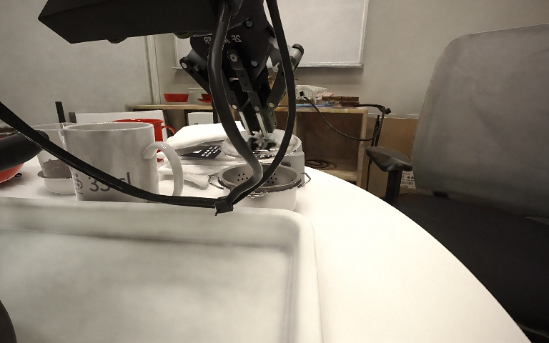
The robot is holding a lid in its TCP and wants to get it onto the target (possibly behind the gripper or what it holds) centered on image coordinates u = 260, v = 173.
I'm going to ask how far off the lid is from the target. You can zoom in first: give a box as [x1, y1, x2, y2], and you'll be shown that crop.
[160, 50, 340, 230]
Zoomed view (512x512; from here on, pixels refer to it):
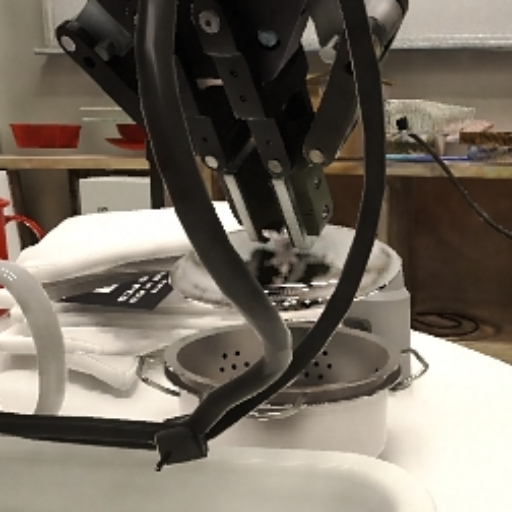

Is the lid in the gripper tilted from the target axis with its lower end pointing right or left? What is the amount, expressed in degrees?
Right, 4 deg

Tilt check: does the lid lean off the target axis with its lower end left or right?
Right

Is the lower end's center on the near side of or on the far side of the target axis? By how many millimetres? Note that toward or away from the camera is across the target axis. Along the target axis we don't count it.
Can't tell exactly from this view: probably between 5.0 mm to the far side and 18.0 mm to the far side. I'd look again from closer, or from another side.

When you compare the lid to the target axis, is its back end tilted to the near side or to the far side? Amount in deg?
Near side, 10 deg

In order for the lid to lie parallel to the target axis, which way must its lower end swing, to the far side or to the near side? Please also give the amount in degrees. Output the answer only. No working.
Near side, 10 deg

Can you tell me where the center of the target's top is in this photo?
(283,351)

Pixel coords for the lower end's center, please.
(285,267)

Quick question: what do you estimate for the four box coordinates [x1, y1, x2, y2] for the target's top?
[163, 321, 402, 390]

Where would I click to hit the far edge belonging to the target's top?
(284,321)

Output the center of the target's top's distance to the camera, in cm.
31.7 cm

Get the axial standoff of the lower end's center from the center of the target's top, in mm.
34.4 mm

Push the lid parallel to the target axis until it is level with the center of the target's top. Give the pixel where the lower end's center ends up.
(285,345)

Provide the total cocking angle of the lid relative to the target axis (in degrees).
11 deg
